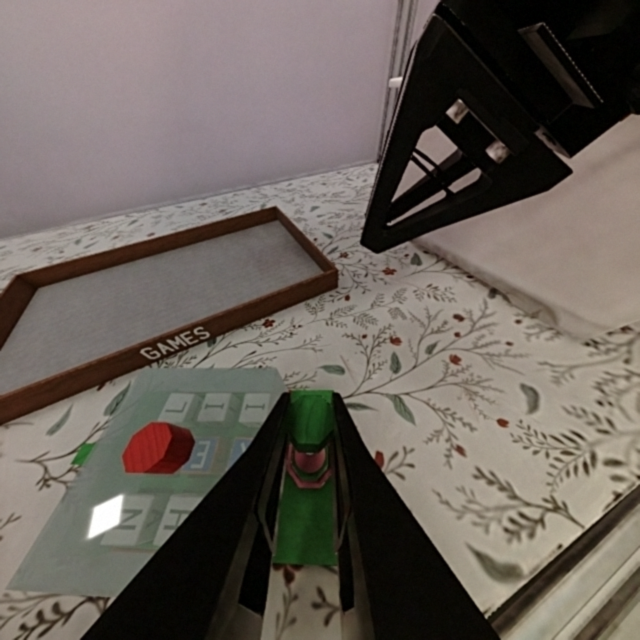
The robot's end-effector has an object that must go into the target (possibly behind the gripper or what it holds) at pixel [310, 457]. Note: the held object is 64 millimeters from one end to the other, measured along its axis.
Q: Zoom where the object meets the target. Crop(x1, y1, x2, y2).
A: crop(250, 410, 360, 520)
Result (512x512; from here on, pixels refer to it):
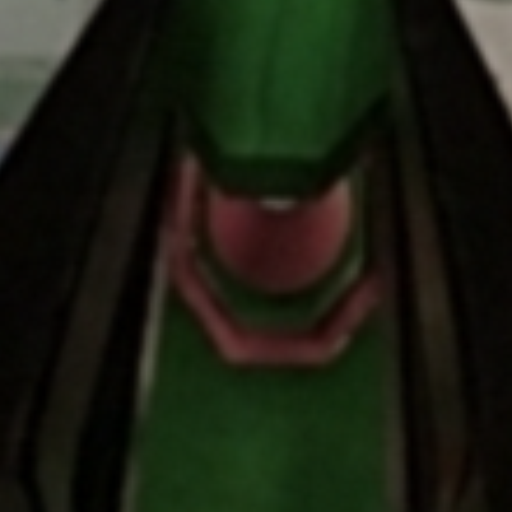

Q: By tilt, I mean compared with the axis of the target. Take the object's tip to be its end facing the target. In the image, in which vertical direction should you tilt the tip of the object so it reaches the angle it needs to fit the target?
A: Up

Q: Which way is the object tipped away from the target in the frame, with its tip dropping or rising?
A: dropping

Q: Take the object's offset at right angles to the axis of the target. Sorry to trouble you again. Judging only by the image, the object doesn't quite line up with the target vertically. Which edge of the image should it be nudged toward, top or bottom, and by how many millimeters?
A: Top, 2 mm

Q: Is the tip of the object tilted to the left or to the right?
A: The tip is tilted to the left.

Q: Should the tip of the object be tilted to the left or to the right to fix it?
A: The tip should be tilted to the right.

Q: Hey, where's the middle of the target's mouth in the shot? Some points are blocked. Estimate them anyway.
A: [281, 221]

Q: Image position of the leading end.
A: [279, 234]

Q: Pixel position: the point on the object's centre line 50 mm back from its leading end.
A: [280, 89]

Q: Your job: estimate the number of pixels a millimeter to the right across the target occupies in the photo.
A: 6.7

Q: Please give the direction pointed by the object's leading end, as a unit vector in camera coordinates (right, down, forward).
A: [-0.03, 0.76, 0.64]

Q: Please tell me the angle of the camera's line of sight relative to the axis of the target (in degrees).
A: 7 degrees

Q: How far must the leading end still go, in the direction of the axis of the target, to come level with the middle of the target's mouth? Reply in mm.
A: Hard to tell from nearly end-on: roughly 4 to 21 mm. A side view would settle it.

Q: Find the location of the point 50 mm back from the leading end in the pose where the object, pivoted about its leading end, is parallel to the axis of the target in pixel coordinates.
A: [231, 200]

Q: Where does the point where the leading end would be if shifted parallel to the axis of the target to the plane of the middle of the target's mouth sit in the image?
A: [284, 237]

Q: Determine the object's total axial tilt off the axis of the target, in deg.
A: 12 degrees
